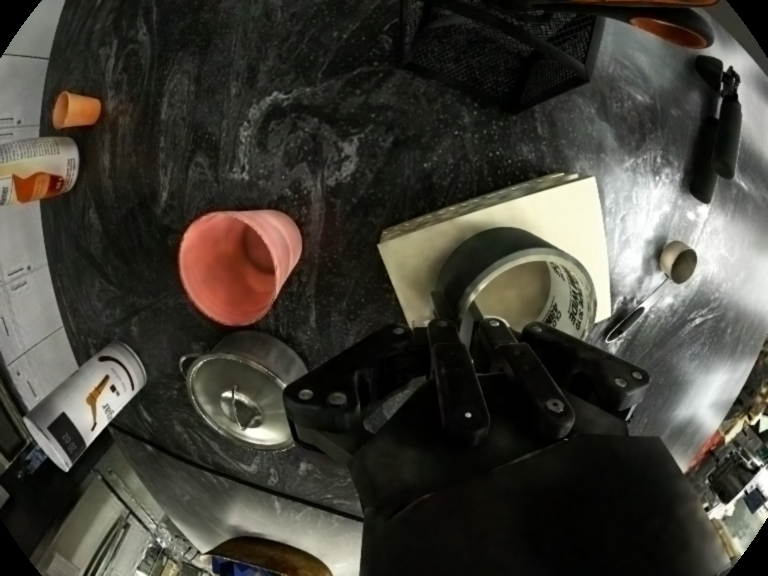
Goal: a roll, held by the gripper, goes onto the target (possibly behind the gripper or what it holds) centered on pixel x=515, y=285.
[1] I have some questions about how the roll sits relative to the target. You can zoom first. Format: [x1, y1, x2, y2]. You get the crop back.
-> [230, 60, 700, 530]
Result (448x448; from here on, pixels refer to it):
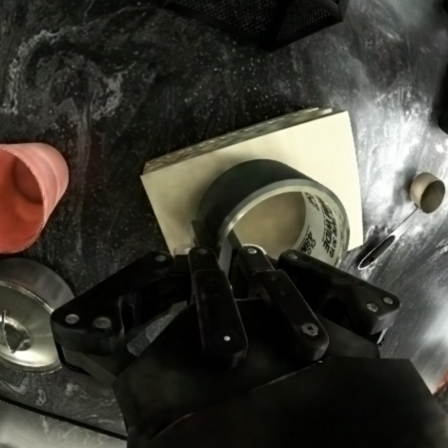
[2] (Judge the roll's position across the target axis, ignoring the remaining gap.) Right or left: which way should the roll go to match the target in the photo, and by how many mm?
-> Right, 12.0 mm
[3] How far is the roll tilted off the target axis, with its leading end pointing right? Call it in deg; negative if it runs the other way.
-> -1
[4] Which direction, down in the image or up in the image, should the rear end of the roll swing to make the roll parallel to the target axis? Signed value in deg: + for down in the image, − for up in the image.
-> -2
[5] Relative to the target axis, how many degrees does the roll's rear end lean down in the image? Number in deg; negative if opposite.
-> 2
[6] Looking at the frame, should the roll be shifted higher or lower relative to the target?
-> Higher
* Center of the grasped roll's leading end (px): (257, 221)
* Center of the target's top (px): (272, 214)
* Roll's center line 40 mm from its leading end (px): (278, 248)
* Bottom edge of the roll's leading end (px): (248, 275)
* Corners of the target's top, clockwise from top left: (139, 175), (348, 109), (363, 244), (190, 308)
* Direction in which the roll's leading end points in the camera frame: [0.03, -0.38, 0.93]
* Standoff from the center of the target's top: 3.4 mm
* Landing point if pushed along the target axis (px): (256, 219)
